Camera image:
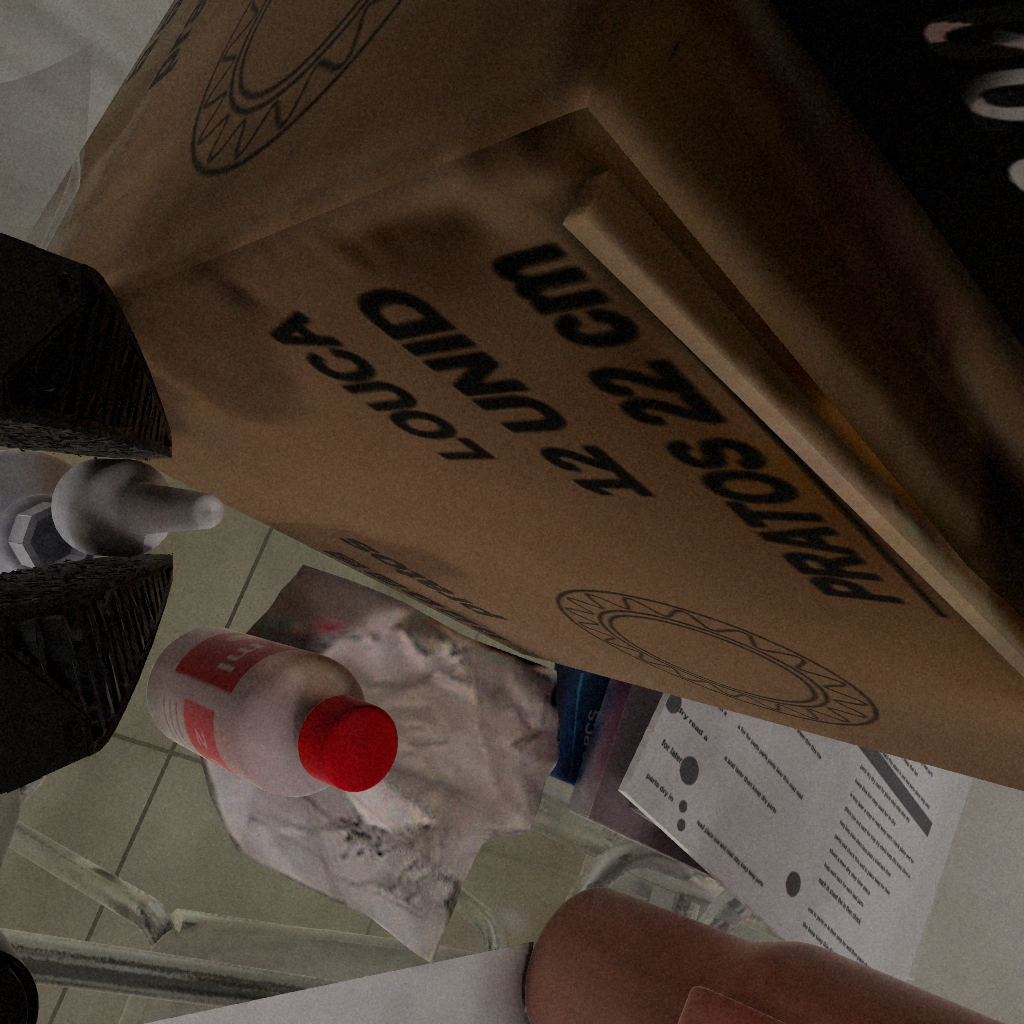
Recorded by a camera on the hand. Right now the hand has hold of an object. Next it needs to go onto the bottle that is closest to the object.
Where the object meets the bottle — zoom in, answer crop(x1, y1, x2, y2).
crop(0, 330, 330, 660)
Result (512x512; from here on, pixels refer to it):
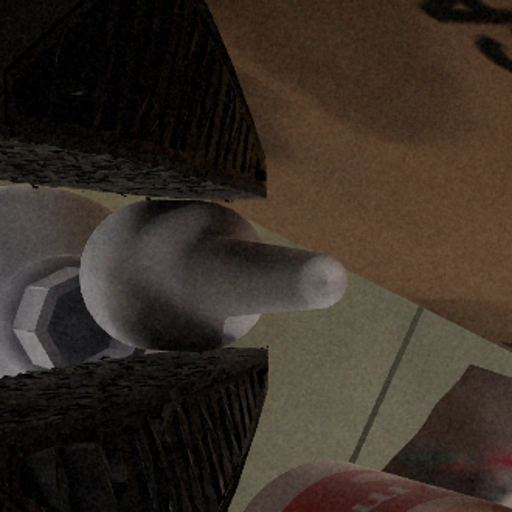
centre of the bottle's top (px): [96, 325]
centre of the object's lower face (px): [152, 274]
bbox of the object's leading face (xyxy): [75, 199, 224, 349]
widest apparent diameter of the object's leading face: 150 px
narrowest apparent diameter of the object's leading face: 147 px
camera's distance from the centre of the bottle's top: 21.2 cm
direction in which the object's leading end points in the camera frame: [-0.75, -0.02, 0.66]
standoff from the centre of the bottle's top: 5.7 mm
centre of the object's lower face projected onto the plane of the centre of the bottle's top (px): [138, 273]
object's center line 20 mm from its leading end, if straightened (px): [206, 278]
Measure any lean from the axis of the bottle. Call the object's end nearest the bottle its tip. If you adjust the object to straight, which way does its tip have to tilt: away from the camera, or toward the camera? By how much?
Away from the camera, 7.4 degrees
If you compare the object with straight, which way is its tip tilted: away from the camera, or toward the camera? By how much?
Toward the camera, 7.4 degrees
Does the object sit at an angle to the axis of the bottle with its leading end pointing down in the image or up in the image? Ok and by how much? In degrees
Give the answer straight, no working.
1.3° down
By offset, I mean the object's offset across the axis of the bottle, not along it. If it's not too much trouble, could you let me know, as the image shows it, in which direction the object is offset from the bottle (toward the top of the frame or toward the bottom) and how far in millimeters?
Toward the top of the frame, 7.3 mm
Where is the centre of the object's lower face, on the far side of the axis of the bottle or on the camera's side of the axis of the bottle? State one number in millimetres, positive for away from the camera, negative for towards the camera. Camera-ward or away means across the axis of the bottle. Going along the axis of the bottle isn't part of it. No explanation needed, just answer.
4.4
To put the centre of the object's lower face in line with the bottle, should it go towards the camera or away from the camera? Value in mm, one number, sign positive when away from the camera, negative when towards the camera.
-4.4
